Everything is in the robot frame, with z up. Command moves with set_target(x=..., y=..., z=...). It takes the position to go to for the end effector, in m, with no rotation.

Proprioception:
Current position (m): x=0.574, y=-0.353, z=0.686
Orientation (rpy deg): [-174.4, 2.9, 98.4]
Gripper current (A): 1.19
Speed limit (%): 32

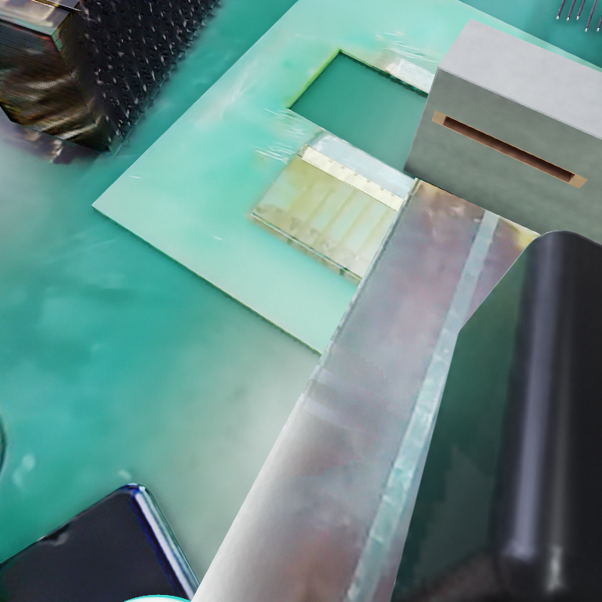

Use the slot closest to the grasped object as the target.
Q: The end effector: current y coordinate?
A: -0.353
